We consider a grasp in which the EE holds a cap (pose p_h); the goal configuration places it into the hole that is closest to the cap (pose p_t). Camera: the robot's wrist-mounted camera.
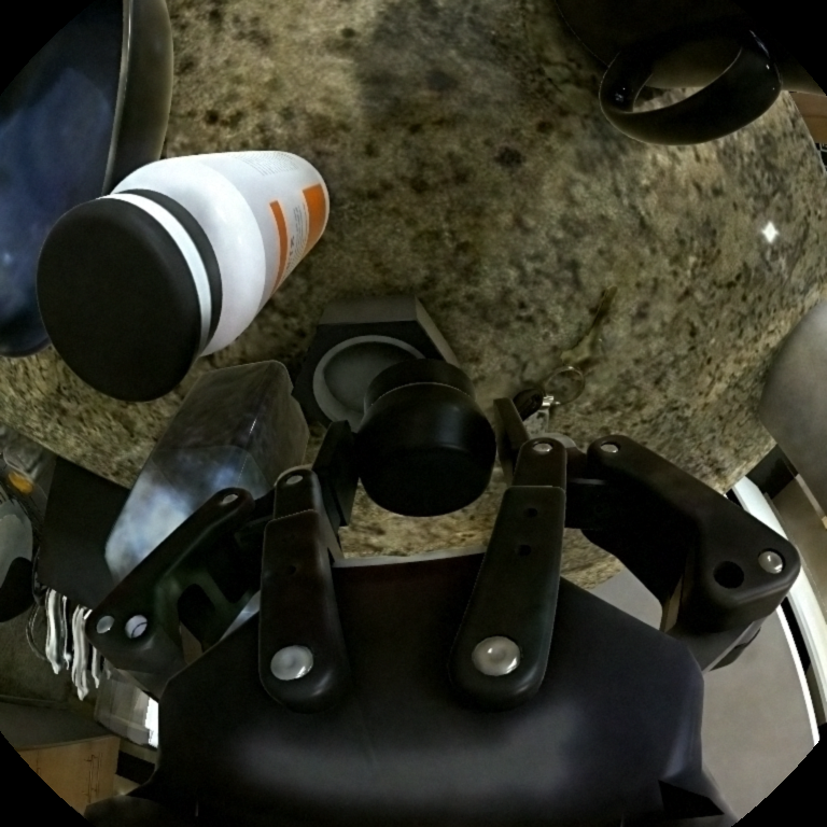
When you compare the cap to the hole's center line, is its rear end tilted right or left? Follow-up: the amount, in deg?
1° right

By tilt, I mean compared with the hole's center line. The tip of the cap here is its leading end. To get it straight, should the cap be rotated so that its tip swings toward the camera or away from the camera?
Away from the camera

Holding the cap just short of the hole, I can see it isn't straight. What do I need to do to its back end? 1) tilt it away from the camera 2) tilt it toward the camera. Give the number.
2

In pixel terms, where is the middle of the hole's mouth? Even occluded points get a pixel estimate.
[374, 390]

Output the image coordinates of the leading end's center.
[420, 404]

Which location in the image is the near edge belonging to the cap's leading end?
[423, 357]

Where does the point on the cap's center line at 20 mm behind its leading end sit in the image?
[424, 439]

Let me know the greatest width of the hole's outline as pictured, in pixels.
112

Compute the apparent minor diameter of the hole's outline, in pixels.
90

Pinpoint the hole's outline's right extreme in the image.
[430, 391]

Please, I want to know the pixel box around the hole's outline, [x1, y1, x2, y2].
[319, 341, 430, 431]

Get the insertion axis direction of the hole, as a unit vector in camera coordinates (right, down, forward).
[-0.03, -0.65, 0.76]

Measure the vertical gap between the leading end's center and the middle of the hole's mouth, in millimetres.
8

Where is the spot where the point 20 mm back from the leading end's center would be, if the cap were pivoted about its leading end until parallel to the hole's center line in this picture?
[423, 437]

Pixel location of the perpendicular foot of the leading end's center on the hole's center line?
[373, 402]

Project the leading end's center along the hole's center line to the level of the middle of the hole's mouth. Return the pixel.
[419, 392]

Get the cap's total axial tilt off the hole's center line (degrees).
4
